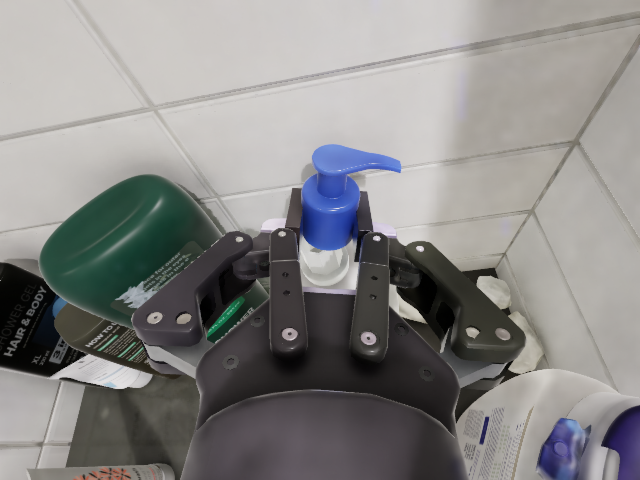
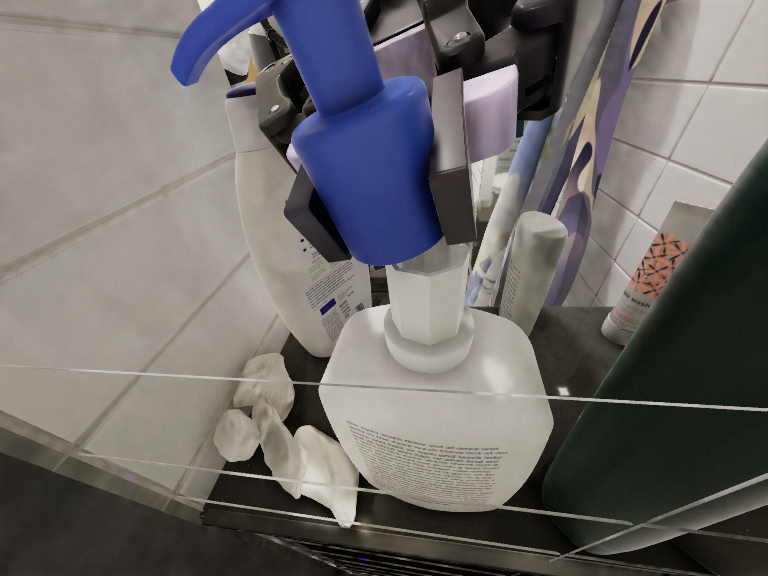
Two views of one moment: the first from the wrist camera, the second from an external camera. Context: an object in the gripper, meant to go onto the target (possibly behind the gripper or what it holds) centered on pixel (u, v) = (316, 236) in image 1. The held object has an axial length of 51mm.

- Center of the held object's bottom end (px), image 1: (327,229)
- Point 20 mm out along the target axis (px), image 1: (309,218)
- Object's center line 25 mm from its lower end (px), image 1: (330,198)
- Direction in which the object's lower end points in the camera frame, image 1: [-0.03, 0.62, 0.79]
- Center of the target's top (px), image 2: (426,250)
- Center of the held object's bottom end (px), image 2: (397,228)
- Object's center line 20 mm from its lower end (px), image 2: (372,158)
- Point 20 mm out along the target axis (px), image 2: (425,181)
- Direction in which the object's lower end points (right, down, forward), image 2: [0.33, 0.65, 0.68]
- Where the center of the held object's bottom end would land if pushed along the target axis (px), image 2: (399,250)
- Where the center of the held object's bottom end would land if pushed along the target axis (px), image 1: (329,235)

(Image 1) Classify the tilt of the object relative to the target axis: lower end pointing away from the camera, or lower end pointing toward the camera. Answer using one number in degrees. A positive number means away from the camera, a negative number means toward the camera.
-6

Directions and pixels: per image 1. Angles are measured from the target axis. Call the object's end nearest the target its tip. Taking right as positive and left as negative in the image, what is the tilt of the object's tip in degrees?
-13°

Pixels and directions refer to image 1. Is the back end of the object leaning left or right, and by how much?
Right, 13°

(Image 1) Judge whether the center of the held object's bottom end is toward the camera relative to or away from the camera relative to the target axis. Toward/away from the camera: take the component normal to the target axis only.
Toward

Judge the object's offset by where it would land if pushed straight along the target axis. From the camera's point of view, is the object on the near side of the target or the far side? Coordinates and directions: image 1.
The near side.
